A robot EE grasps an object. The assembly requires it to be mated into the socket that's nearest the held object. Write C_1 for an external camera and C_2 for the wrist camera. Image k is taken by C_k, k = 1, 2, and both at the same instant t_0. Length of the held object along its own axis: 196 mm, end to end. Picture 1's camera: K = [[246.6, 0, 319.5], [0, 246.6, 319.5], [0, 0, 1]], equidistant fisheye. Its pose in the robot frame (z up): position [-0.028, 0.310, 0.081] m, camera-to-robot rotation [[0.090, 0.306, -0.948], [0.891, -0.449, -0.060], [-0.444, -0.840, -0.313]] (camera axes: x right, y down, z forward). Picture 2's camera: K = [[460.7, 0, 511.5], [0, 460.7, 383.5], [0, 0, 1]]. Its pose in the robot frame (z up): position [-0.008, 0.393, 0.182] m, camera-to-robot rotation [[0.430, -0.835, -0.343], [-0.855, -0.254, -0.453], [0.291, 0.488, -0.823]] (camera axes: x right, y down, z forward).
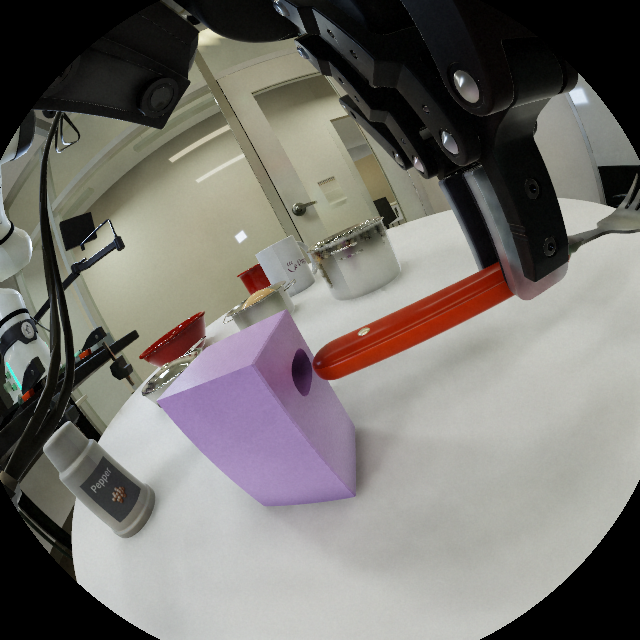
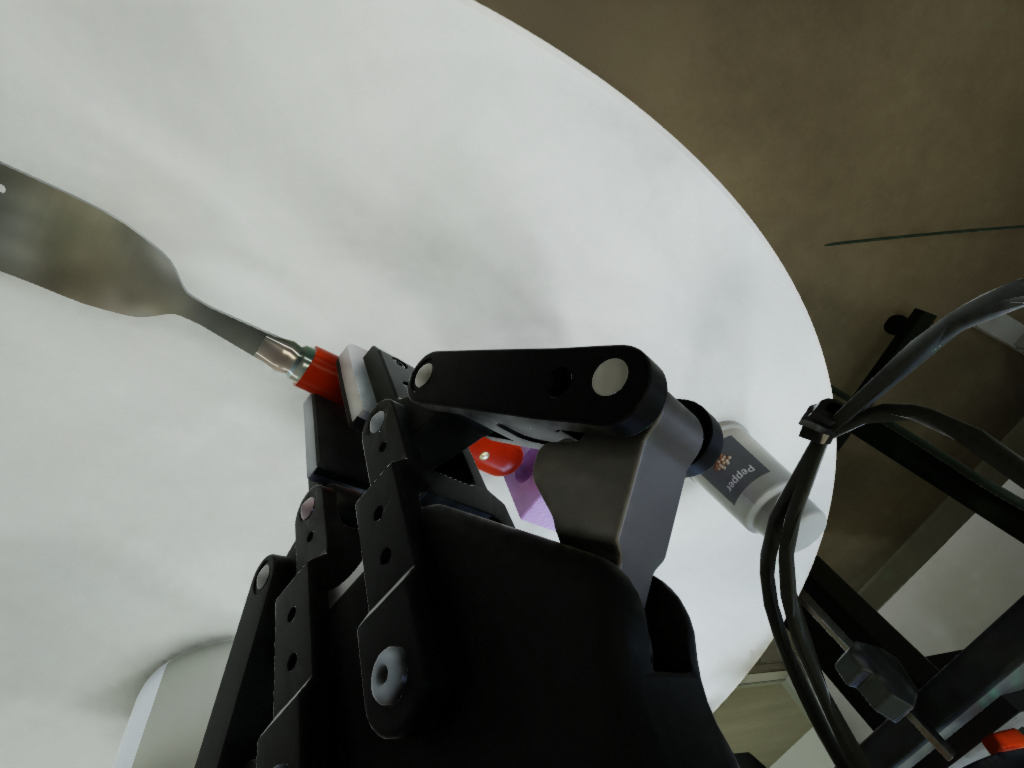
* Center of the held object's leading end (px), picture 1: [314, 367]
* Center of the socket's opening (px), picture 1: [302, 370]
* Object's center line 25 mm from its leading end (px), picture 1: [385, 338]
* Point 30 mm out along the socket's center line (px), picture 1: [393, 335]
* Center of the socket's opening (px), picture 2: [530, 462]
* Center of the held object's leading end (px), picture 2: [517, 464]
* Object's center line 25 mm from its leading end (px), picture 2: [471, 443]
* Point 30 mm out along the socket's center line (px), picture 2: [471, 436]
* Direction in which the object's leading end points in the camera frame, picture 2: [0.71, 0.42, 0.56]
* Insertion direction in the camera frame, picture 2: [0.76, 0.41, 0.51]
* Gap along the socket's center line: 2 mm
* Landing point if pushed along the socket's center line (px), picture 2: [522, 466]
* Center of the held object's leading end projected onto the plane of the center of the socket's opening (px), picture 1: [308, 369]
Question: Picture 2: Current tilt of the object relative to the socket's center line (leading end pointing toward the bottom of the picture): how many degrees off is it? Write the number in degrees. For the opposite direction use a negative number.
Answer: 1
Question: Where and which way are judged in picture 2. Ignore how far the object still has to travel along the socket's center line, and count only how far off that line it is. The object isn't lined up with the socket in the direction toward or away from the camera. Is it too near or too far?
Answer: Too far
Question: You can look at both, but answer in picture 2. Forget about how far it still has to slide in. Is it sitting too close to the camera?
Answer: No
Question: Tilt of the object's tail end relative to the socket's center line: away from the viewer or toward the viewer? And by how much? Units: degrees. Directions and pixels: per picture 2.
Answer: Toward, 4°
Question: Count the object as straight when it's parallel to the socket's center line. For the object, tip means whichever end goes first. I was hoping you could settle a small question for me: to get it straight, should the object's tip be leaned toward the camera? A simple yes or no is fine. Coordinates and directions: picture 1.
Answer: Yes
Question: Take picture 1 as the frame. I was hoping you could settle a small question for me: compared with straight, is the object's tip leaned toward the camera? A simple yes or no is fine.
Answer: No
